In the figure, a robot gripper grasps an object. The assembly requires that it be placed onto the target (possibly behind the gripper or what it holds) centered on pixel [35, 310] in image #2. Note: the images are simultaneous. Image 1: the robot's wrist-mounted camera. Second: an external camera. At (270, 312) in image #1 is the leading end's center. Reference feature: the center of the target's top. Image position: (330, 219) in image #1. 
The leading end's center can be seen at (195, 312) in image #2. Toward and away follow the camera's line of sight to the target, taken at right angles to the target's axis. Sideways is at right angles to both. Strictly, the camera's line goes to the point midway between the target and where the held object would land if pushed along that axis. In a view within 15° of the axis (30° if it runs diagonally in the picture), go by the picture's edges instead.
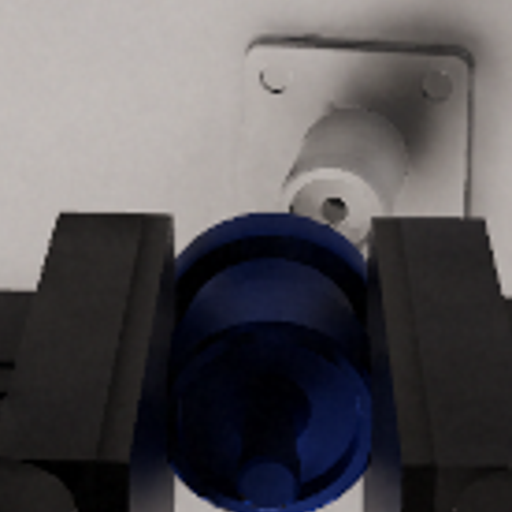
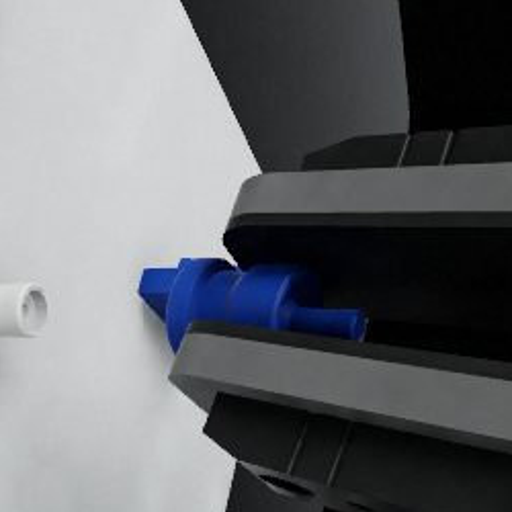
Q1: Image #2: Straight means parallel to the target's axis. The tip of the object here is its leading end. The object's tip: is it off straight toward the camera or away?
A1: Away, by 9°.
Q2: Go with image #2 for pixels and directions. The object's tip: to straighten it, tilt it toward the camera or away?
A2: Toward, by 9°.
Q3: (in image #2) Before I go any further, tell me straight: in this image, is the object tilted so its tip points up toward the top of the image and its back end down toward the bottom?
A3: Yes
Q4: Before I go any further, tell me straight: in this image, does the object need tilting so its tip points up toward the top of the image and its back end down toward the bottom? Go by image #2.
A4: No
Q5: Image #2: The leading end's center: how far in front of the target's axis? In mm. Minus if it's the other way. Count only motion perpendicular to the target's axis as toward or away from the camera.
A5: -2.1
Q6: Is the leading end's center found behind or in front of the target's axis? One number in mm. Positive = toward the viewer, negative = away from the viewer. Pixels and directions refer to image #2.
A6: -2.1
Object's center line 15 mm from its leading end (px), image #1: (269, 428)
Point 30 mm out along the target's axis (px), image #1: (270, 369)
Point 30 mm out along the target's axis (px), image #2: (222, 310)
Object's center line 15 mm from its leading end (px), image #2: (303, 321)
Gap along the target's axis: 25.3 mm
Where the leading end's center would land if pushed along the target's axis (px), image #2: (43, 312)
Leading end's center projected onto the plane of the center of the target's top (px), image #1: (321, 192)
